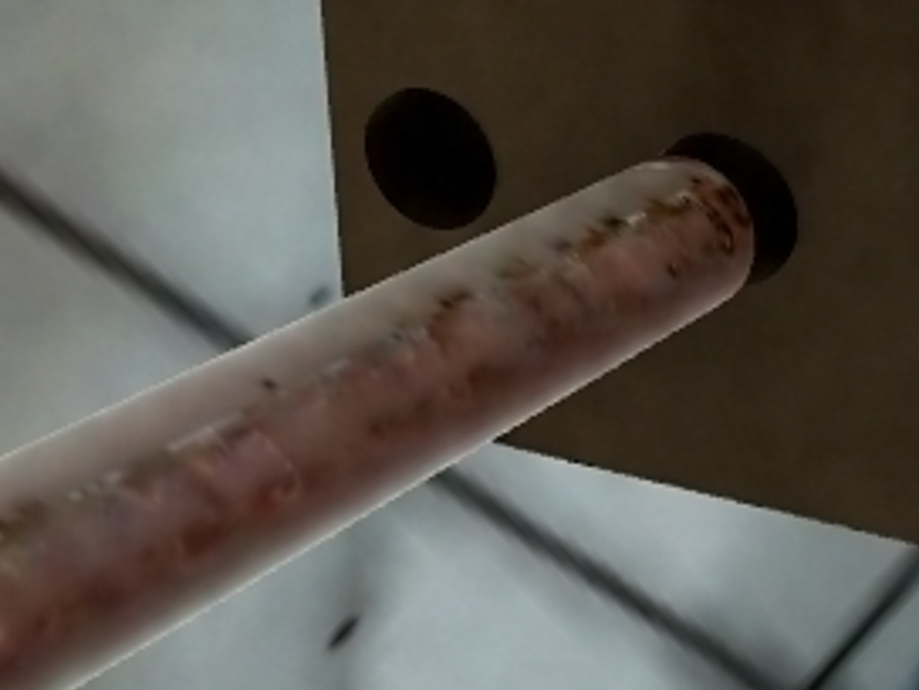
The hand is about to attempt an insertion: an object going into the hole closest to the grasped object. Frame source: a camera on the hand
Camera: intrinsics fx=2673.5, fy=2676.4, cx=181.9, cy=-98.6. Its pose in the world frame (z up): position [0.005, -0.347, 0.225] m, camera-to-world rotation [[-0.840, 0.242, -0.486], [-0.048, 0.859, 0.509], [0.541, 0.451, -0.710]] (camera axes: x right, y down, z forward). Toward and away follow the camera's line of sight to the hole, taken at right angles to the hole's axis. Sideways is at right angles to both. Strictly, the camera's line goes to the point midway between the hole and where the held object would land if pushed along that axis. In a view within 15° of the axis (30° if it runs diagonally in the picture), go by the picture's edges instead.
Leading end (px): (681, 232)
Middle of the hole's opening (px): (720, 209)
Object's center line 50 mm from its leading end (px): (425, 367)
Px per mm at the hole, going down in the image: 10.2
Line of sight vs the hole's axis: 34 deg
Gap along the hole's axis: 13 mm
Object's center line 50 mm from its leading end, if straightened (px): (414, 462)
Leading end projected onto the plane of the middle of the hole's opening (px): (738, 184)
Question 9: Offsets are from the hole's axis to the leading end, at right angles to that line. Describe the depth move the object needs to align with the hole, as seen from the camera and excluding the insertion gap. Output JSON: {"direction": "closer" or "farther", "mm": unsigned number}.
{"direction": "farther", "mm": 4}
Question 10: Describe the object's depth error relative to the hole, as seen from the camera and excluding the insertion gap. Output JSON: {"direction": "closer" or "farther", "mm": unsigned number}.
{"direction": "closer", "mm": 4}
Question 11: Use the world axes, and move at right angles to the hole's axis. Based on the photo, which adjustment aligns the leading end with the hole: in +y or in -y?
+y
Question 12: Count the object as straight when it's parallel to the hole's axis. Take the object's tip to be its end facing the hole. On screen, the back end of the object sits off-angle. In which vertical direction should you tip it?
Down
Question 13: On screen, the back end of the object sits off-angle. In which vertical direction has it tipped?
Up
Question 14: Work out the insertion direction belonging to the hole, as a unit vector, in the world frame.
[-0.93, 0.12, -0.36]
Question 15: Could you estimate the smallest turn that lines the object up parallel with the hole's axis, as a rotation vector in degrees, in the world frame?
[-4, -1, 9]
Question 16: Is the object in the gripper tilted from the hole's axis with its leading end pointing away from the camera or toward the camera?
Away
